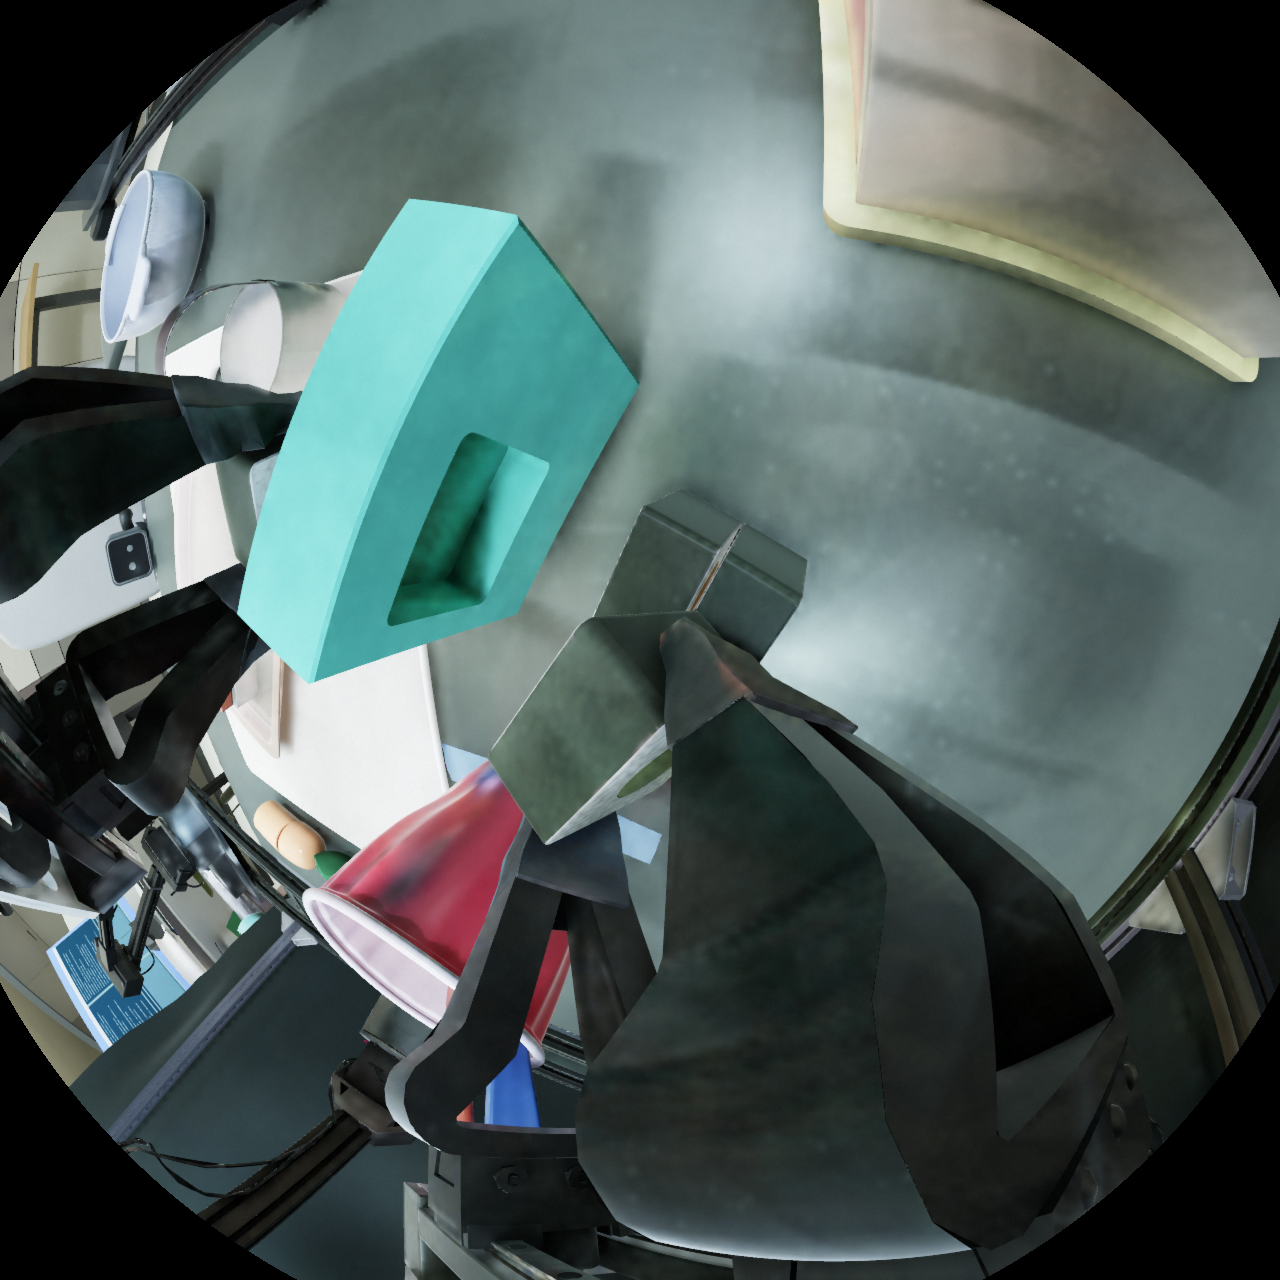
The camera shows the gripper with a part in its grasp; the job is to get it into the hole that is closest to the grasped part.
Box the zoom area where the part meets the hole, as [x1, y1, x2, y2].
[230, 240, 840, 850]
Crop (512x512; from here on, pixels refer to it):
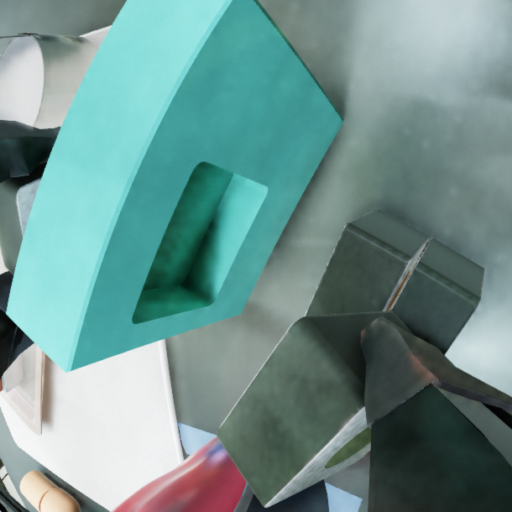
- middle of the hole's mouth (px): (206, 246)
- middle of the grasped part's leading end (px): (306, 367)
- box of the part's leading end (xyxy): [210, 308, 394, 431]
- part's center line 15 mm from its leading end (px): (345, 418)
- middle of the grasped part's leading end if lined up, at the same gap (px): (333, 323)
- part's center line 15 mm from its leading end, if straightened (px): (362, 402)
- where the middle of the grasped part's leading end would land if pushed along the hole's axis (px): (179, 285)
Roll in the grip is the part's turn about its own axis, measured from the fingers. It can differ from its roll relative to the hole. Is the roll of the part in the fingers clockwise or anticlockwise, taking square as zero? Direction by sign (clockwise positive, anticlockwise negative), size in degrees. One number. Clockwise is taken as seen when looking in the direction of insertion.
1
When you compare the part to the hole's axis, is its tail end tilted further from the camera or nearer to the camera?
nearer
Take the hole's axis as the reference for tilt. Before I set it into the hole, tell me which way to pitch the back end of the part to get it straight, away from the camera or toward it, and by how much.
Away from the camera by 17°
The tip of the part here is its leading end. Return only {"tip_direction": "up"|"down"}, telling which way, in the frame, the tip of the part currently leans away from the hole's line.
{"tip_direction": "up"}
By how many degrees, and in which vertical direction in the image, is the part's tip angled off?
18° up
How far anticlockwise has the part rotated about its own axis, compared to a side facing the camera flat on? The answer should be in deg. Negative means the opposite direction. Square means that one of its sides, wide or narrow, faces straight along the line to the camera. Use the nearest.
36
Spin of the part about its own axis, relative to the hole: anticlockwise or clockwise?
anticlockwise
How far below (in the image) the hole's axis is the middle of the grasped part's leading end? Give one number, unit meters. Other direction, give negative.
0.012
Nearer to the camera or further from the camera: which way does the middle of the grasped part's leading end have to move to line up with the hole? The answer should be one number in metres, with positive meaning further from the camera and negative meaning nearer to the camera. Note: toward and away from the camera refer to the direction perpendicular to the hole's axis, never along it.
0.001
